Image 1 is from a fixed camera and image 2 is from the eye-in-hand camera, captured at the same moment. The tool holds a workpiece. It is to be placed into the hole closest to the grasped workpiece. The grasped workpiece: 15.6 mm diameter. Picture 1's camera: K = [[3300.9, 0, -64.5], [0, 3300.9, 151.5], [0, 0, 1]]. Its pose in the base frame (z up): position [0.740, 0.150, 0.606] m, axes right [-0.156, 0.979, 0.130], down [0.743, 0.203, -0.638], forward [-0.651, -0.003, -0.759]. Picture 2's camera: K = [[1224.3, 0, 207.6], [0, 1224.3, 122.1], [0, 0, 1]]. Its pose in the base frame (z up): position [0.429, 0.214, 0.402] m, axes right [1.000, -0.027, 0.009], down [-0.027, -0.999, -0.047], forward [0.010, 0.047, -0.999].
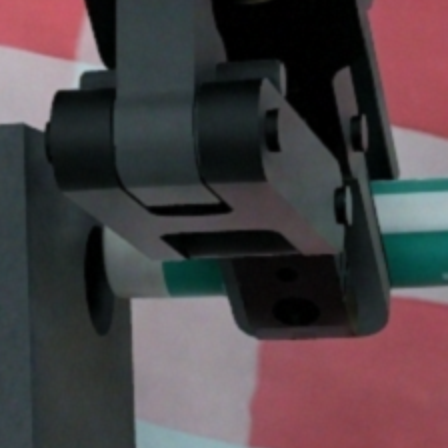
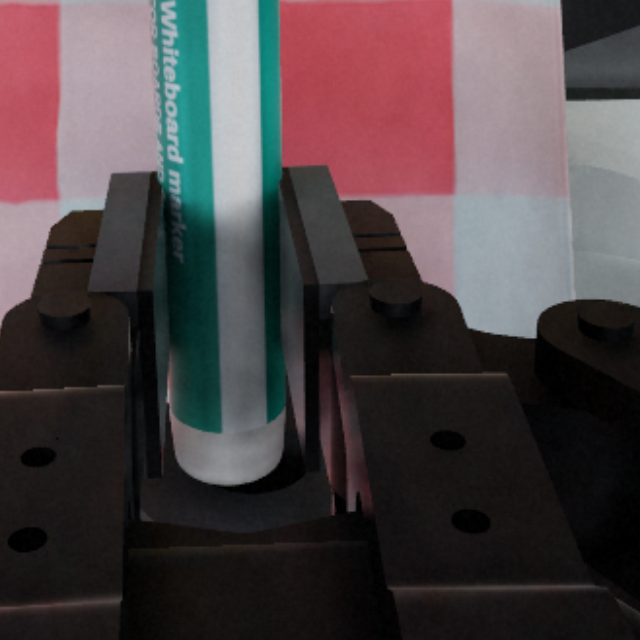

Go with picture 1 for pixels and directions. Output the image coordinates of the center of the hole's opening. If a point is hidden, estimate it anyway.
(99, 280)

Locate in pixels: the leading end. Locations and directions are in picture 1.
(112, 248)

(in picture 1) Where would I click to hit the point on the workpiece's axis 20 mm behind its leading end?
(246, 242)

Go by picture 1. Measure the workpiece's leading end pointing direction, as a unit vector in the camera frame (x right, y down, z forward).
[-0.96, 0.06, 0.28]

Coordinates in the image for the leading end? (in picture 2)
(229, 457)

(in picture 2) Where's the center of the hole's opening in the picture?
(252, 456)

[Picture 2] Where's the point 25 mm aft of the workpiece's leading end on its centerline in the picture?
(223, 291)

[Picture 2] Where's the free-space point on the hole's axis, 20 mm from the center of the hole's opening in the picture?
(251, 329)

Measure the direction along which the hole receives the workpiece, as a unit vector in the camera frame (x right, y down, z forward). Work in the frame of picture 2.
[0.02, 0.94, 0.35]

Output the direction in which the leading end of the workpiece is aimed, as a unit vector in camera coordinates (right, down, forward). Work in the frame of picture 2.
[0.03, 0.94, 0.33]

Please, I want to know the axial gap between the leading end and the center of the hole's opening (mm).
2.2

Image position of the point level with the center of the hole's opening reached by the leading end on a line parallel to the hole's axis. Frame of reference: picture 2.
(229, 471)

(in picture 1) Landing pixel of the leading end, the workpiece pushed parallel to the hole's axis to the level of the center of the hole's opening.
(97, 249)

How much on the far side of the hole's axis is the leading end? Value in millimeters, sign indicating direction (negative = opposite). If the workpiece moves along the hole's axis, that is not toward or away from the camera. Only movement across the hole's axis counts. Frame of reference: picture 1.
-0.3

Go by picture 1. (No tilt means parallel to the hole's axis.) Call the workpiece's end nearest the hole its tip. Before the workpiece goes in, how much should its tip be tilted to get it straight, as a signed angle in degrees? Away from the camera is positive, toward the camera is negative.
+2°

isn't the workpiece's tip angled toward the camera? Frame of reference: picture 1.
yes

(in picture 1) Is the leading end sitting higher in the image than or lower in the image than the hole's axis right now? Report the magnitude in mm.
4.6 mm higher

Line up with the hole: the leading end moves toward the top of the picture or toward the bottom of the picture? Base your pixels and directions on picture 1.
Down
